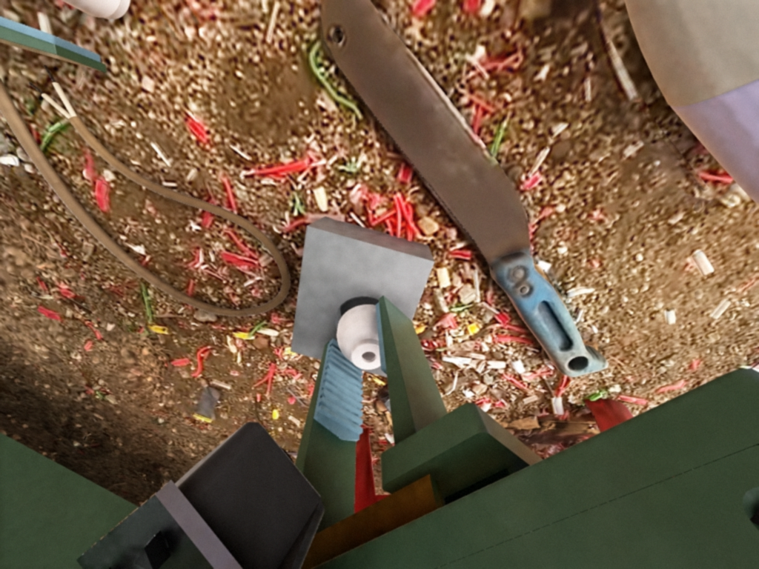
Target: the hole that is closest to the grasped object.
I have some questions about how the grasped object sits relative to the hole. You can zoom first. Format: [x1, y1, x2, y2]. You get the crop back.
[320, 280, 440, 400]
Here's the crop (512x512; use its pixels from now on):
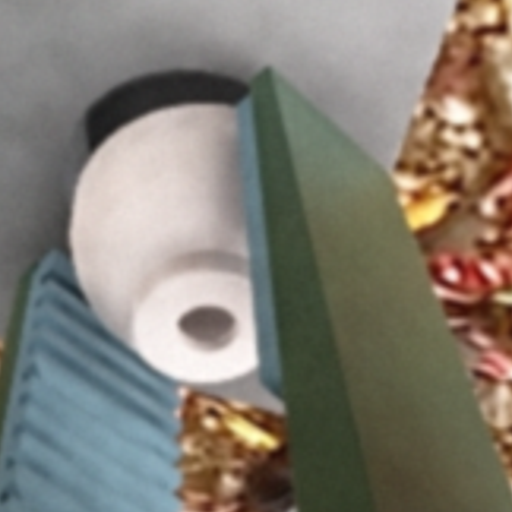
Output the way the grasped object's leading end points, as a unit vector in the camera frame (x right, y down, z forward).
[-0.07, -0.46, 0.89]
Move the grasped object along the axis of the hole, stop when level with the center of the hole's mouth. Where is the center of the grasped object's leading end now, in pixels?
(206, 191)
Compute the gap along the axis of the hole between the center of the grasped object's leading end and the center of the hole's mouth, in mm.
4.5 mm
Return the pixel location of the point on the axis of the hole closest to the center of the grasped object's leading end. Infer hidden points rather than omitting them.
(187, 204)
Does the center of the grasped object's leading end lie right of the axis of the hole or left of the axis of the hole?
right
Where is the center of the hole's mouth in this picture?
(192, 186)
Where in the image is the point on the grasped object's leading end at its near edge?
(228, 104)
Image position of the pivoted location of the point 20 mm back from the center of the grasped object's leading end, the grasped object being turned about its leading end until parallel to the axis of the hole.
(180, 306)
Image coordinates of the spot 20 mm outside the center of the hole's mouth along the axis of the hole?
(169, 276)
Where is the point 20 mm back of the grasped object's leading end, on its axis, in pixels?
(206, 313)
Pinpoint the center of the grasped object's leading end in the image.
(202, 209)
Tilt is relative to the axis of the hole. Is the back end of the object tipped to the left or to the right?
right
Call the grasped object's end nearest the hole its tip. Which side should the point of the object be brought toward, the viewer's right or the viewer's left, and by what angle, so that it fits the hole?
The viewer's right, 9.3°
